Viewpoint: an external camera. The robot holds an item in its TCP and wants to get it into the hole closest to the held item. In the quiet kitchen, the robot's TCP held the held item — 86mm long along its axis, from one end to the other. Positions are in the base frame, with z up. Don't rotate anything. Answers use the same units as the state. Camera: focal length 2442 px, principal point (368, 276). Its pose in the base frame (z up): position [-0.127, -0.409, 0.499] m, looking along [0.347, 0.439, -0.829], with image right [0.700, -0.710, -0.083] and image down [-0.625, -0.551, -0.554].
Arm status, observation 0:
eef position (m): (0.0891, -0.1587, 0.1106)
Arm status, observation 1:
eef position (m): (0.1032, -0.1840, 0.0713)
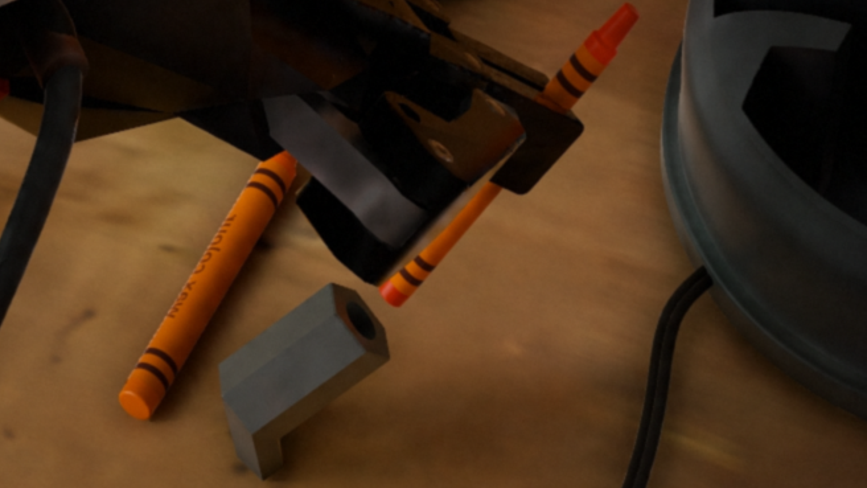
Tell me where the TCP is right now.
(0.1032, -0.1840, 0.0713)
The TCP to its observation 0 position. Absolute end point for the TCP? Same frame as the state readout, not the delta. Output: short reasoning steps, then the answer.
Now at (0.1032, -0.1840, 0.0713)
Move by (-0.0141, 0.0253, 0.0393)
x: 0.1032 - 0.0141 = 0.0891
y: -0.1840 + 0.0253 = -0.1587
z: 0.0713 + 0.0393 = 0.1106
Final answer: (0.0891, -0.1587, 0.1106)
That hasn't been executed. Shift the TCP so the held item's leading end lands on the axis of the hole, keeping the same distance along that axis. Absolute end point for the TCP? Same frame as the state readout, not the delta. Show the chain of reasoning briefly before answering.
Now at (0.1032, -0.1840, 0.0713)
Move by (-0.0001, -0.0006, -0.0002)
x: 0.1032 - 0.0001 = 0.1031
y: -0.1840 - 0.0006 = -0.1846
z: 0.0713 - 0.0002 = 0.0711
Final answer: (0.1031, -0.1846, 0.0711)
